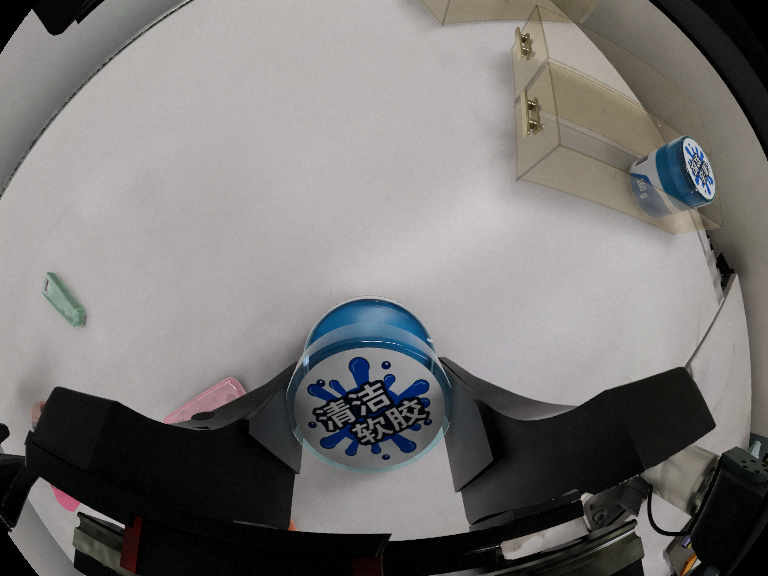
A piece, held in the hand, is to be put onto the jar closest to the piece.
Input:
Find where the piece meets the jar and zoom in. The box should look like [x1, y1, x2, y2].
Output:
[260, 210, 510, 460]
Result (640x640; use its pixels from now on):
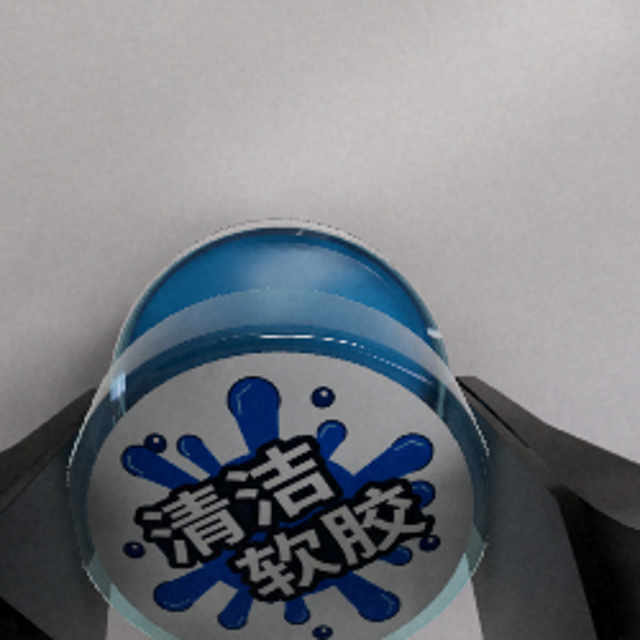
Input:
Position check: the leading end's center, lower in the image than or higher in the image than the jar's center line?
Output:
lower
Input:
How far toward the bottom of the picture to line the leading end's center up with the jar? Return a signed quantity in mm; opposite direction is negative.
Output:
-9.8
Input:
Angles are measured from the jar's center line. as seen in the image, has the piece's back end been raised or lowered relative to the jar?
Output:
it's been lowered.
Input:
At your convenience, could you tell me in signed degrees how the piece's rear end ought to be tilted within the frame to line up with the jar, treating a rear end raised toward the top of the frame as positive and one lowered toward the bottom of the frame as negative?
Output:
+14°
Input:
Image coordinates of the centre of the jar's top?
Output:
(281, 399)
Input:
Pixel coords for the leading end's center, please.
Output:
(279, 473)
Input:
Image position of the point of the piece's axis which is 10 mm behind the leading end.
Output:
(280, 507)
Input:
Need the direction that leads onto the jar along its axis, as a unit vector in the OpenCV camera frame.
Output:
[-0.05, 0.04, 1.00]
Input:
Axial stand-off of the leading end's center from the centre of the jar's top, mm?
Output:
Hard to tell when looking along the axis: roughly 11 to 27 mm. A look from the side would settle it.
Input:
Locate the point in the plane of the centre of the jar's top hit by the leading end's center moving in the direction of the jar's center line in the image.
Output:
(279, 451)
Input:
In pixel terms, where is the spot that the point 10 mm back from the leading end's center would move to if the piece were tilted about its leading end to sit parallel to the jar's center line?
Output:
(280, 493)
